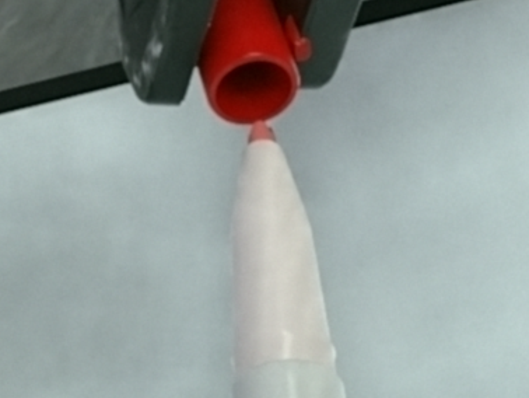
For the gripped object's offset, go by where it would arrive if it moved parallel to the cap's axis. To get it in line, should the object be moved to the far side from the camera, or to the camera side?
To the camera side, 1.9 mm.
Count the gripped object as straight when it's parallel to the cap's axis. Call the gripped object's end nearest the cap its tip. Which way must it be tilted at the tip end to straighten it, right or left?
left
